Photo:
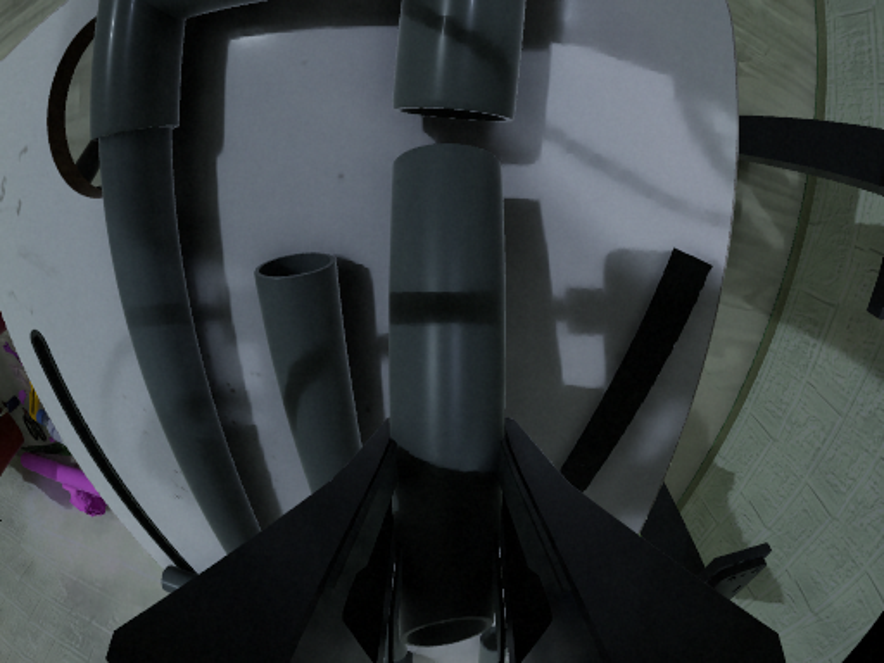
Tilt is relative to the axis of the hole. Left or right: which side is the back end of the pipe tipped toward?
Right
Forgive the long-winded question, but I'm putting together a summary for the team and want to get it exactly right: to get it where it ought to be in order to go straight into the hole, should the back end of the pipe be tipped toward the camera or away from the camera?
Away
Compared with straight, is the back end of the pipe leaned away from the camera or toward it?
Toward the camera
